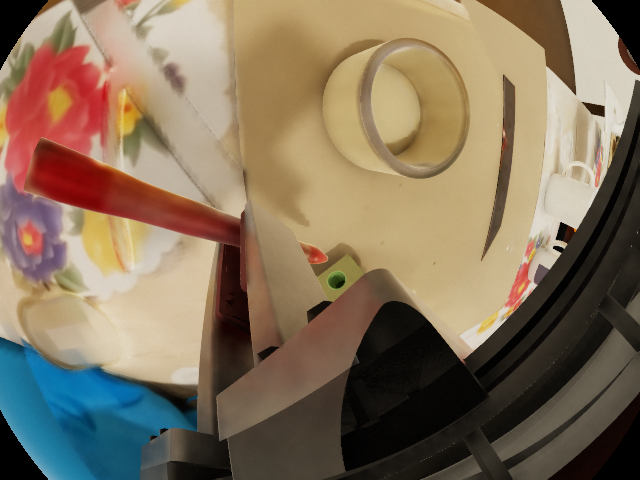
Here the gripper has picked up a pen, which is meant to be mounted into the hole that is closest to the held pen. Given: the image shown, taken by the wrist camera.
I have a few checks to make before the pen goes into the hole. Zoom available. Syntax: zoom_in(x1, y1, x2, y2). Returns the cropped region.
zoom_in(290, 200, 390, 300)
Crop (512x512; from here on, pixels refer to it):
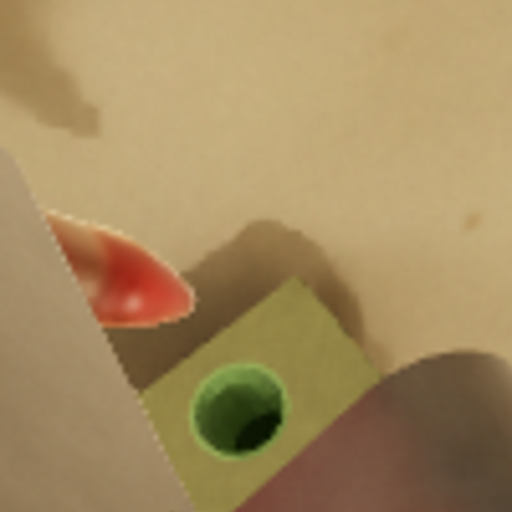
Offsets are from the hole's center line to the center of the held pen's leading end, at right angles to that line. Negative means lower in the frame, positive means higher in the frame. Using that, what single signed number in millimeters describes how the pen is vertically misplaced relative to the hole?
+3.1 mm
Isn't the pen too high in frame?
Yes
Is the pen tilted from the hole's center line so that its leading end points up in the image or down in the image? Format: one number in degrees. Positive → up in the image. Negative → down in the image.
16
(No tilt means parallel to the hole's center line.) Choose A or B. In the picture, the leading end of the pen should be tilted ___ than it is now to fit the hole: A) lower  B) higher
A
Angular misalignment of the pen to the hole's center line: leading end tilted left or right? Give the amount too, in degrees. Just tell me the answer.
Right, 7 degrees
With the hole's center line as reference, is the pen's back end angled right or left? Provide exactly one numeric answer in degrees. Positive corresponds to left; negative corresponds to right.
7
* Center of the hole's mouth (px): (238, 410)
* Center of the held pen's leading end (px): (179, 301)
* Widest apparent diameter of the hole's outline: 93 px
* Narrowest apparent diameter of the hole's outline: 82 px
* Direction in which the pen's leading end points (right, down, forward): [0.43, 0.19, 0.89]
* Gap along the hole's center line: 32.0 mm
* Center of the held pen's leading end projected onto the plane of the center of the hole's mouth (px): (248, 389)
